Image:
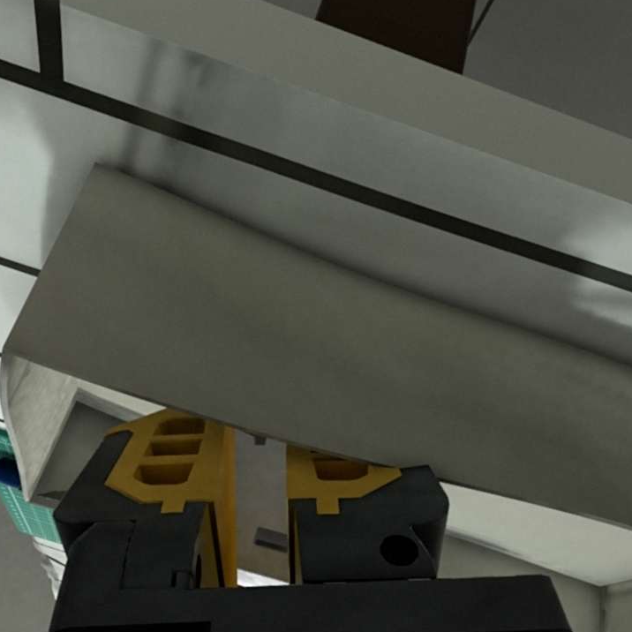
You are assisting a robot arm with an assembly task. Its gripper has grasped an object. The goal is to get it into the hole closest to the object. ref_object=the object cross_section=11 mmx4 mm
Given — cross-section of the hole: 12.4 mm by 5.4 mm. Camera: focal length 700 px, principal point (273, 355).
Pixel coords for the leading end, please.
(259, 439)
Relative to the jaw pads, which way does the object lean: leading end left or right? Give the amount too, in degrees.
Hard to tell from this view: somewhere between 16 degrees left and 47 degrees right. A closer look or another angle would help.
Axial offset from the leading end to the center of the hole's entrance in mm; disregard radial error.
Can't tell exactly when looking along the axis: probably 17 to 40 mm. A look from the side would help.
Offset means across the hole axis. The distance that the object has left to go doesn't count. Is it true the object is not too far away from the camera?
No
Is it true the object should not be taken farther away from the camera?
Yes
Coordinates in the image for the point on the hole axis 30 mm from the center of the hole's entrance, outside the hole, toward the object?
(280, 510)
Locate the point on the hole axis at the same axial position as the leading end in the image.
(280, 511)
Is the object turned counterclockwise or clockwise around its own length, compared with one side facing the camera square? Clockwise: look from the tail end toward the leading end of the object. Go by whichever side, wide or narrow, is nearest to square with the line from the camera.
Counterclockwise
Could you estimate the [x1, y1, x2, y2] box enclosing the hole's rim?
[252, 526, 297, 555]
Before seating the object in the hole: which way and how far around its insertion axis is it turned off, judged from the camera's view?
counterclockwise 16°
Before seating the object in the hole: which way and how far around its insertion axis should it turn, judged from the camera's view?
clockwise 16°
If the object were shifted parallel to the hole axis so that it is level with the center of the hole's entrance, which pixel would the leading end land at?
(257, 476)
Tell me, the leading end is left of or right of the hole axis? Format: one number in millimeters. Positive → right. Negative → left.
-7.4
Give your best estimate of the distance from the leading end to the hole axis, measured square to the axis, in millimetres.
20.5 mm
